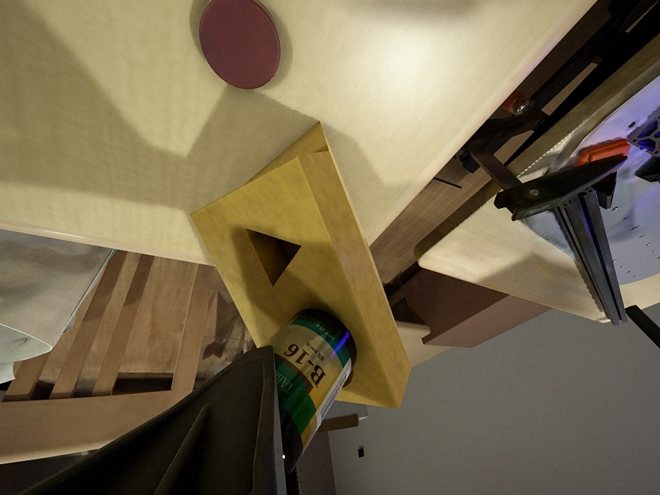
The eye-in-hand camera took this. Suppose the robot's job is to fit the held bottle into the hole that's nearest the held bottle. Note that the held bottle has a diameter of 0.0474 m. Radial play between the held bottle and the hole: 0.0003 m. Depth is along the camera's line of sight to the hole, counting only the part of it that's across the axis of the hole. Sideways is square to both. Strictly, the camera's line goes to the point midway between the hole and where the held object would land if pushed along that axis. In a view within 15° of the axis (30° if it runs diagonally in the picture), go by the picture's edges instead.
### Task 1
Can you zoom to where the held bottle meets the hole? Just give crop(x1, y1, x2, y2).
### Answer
crop(240, 230, 450, 440)
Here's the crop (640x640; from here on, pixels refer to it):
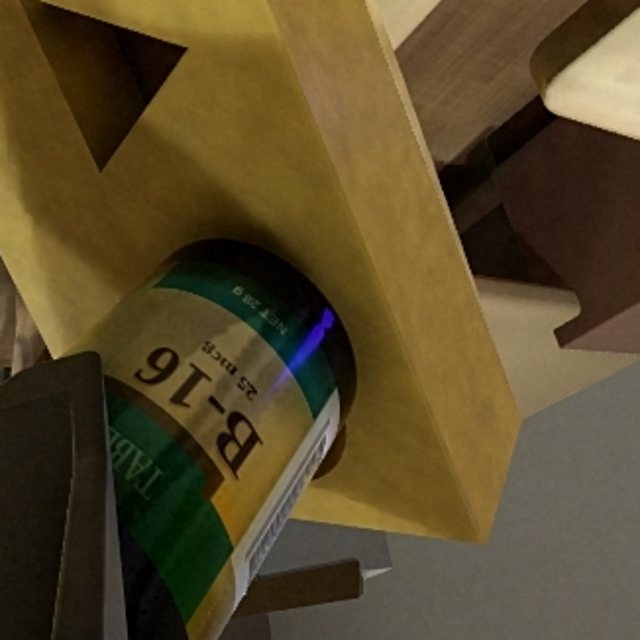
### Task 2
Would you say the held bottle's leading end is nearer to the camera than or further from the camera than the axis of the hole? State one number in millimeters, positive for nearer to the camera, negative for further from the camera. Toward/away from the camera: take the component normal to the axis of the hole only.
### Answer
19.3
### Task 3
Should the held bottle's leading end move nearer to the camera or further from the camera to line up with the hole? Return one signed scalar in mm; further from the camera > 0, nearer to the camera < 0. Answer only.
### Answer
19.3
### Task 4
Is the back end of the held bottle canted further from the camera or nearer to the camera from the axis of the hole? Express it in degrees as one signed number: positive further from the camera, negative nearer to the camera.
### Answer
-1
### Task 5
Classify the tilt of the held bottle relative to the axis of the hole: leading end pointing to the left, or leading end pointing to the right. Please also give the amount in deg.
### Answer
Right, 2 deg
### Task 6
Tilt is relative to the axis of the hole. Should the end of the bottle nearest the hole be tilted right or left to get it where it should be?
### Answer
left
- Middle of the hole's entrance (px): (244, 393)
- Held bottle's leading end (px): (257, 332)
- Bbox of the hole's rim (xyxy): [153, 300, 345, 482]
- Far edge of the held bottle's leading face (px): (217, 389)
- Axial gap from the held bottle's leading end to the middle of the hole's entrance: 0.9 mm
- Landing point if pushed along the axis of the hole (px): (259, 329)
